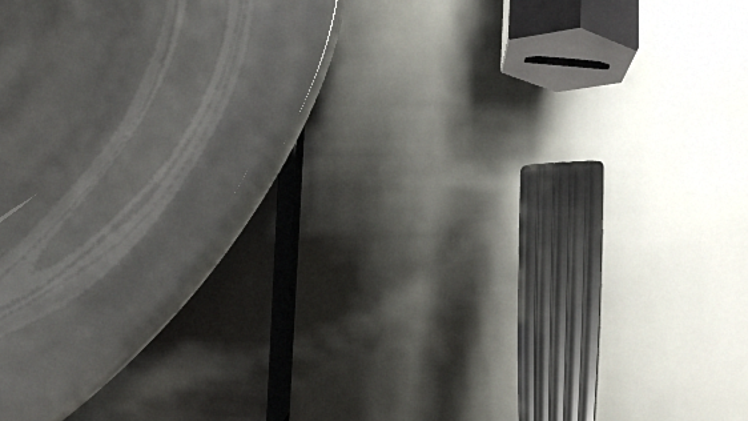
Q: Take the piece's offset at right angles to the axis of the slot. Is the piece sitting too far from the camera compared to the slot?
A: No

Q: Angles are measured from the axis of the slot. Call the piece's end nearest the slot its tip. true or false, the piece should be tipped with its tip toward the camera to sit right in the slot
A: true

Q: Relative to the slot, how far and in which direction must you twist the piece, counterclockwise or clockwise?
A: Twist it 19° clockwise.
